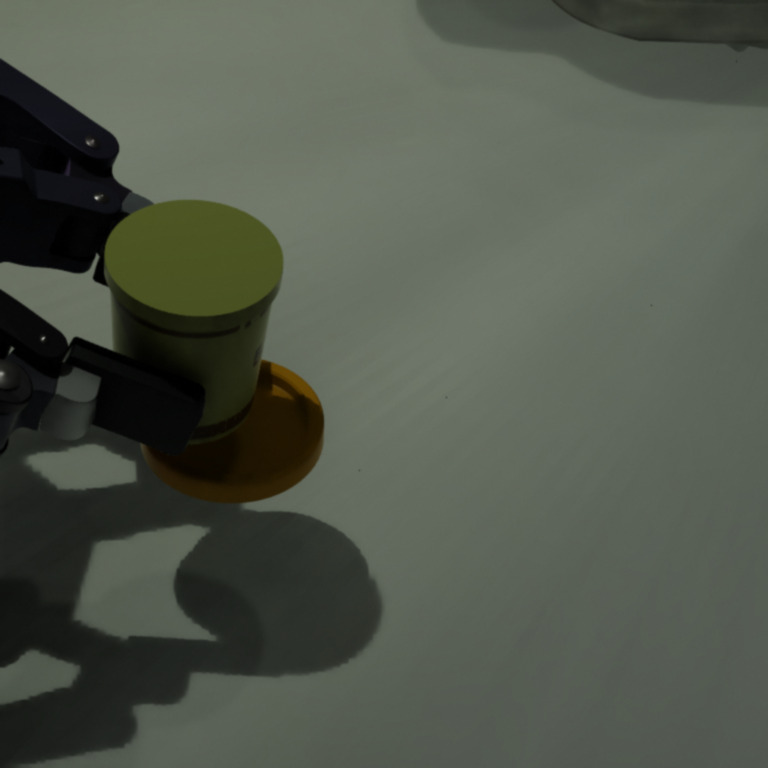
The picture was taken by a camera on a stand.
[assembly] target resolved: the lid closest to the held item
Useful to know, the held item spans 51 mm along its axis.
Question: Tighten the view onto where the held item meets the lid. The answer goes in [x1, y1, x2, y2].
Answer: [0, 110, 460, 570]
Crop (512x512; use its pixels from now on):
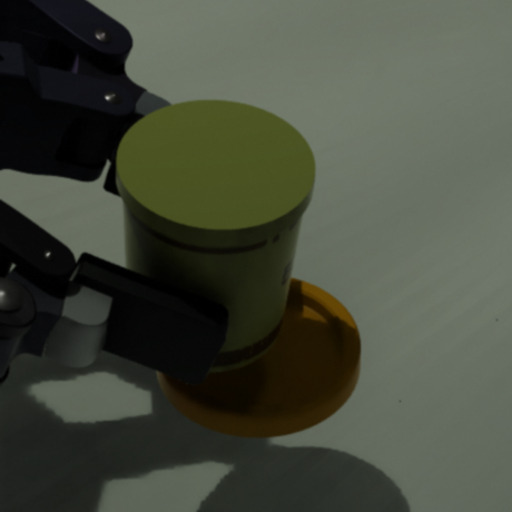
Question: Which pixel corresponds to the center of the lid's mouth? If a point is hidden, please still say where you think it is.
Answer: (258, 342)
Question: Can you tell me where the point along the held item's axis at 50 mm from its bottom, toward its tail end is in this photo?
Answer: (214, 165)
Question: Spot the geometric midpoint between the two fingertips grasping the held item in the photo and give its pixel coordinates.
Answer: (243, 284)
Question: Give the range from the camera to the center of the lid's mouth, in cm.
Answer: 71.2 cm
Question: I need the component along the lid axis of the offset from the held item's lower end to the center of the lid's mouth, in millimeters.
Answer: 6.9 mm
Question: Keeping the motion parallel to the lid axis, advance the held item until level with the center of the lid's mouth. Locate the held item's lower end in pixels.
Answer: (205, 341)
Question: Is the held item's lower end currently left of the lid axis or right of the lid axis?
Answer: left
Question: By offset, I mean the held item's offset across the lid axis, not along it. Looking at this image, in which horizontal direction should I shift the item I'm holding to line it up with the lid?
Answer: To the right.
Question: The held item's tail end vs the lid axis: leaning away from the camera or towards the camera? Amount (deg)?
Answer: away, 1 degree
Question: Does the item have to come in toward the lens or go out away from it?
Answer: in
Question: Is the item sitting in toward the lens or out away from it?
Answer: out
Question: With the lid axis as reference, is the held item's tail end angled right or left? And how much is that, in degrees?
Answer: right, 4 degrees
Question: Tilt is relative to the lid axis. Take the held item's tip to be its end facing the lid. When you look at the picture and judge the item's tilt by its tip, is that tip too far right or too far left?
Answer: The tip is too far left.
